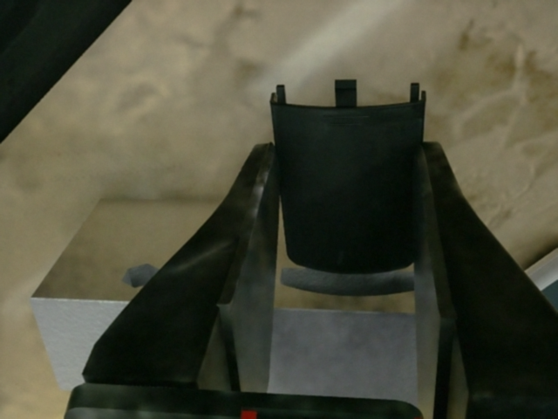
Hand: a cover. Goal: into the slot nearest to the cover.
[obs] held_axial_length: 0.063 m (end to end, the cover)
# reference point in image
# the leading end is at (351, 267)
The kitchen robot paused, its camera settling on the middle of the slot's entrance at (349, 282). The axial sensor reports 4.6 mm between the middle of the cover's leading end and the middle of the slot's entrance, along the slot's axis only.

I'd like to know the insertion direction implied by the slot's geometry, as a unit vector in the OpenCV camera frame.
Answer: [0.07, 0.85, 0.53]

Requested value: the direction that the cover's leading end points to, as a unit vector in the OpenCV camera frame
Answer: [0.09, 0.77, 0.63]

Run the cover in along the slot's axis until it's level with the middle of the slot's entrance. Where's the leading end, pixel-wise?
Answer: (351, 279)

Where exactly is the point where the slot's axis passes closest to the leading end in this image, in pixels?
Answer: (349, 270)

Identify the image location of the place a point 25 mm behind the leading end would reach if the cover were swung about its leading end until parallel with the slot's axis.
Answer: (350, 194)

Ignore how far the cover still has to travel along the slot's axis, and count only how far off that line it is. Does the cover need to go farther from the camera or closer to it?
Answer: Closer to the camera, by 1.5 mm.

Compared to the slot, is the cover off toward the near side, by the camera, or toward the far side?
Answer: Toward the far side, 1.5 mm.

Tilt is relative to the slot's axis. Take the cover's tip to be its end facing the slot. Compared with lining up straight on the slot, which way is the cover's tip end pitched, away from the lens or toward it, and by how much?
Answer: Away from the lens, 7°

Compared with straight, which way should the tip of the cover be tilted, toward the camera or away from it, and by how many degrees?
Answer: Toward the camera, 7°

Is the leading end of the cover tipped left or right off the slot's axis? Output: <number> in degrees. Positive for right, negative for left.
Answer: 1
